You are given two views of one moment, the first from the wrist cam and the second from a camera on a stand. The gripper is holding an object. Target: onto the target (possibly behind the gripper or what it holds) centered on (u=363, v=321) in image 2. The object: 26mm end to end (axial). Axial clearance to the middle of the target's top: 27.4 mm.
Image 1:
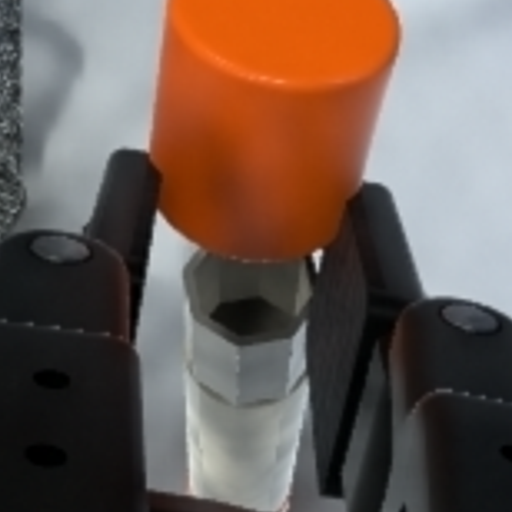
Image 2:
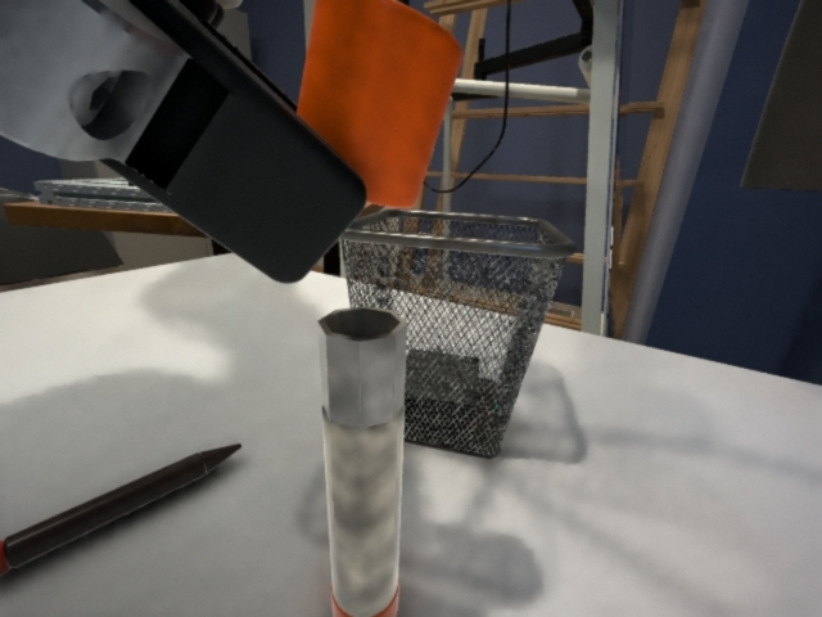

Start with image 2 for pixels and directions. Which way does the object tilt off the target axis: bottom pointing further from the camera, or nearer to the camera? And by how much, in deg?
6 degrees further
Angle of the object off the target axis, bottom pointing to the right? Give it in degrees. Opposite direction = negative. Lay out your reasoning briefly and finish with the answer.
Bottom at [353, 187]
20 mm back along its center line: [383, 69]
If it were straight, that would be at [352, 64]
The difference has a component of 30.4 px to the right
At about 5.96 px/mm, that's 30.4 / 5.96 = 5.1 mm
Its back end leans asin(5.1 / 20) = 15° that way, so its bottom points to the left
=> -15
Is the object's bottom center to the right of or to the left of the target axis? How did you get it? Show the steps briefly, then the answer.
Bottom at [353, 187], target at [363, 321]
Gap along the axis ≈ 27.4 mm
Pushed straight on, it lands at [355, 320]
Its miss has a component of 7.7 px to the left
Scale that way ≈ 4.66 px/mm
Offset = 7.7 / 4.66 = 1.7 mm
=> left
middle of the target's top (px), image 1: [252, 282]
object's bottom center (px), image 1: [250, 187]
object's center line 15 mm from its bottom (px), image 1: [270, 90]
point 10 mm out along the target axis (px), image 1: [254, 247]
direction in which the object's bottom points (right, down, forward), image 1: [-0.06, 0.66, 0.75]
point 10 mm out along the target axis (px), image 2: [362, 276]
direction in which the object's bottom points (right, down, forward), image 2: [-0.31, 0.87, 0.39]
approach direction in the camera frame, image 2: [-0.04, 0.94, 0.35]
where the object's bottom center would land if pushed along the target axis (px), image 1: [247, 293]
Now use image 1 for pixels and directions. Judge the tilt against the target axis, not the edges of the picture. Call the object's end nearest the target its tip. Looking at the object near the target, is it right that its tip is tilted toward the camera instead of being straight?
Yes
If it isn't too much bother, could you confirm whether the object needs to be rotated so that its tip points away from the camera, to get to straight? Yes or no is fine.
Yes
